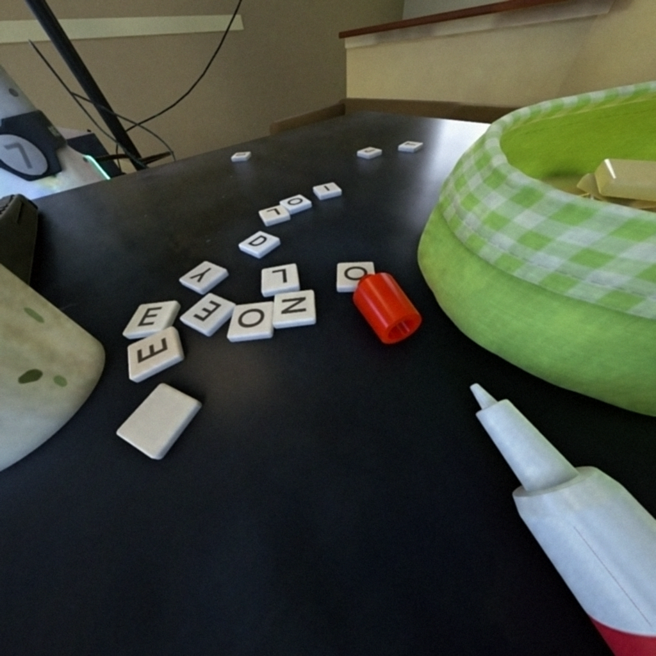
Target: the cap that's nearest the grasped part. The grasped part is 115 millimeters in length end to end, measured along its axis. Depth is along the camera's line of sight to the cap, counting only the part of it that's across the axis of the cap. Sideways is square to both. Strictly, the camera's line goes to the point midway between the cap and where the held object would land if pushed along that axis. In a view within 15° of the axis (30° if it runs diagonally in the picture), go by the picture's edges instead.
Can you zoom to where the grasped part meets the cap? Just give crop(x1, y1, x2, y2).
crop(330, 230, 650, 550)
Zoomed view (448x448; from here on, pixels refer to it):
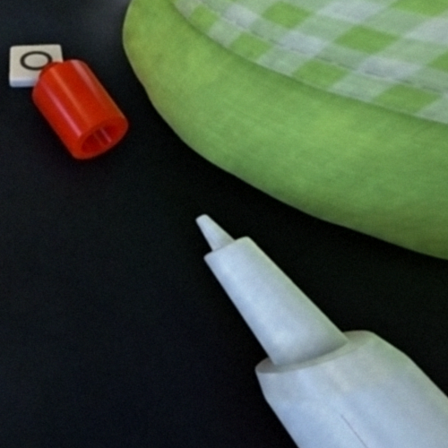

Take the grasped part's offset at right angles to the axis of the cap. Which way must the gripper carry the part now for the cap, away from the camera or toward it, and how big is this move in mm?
Away from the camera, 3.3 mm.

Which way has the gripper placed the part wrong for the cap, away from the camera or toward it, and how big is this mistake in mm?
Toward the camera, 3.3 mm.

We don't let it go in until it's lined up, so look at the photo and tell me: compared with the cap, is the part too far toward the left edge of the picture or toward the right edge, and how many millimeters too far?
Toward the right edge, 6.7 mm

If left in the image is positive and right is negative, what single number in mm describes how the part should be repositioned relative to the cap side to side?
+6.7 mm

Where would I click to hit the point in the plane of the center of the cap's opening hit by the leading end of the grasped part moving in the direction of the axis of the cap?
[119, 119]

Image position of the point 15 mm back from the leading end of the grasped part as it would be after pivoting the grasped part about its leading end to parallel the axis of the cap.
[268, 299]

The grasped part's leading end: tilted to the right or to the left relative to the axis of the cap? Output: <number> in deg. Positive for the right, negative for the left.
+1

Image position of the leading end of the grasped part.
[200, 216]

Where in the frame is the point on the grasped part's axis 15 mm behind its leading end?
[267, 299]

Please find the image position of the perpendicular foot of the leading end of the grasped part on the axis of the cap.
[170, 235]

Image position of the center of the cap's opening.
[100, 139]

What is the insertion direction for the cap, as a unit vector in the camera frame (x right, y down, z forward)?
[-0.34, -0.73, 0.59]

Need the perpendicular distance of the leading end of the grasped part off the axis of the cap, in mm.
7.5 mm
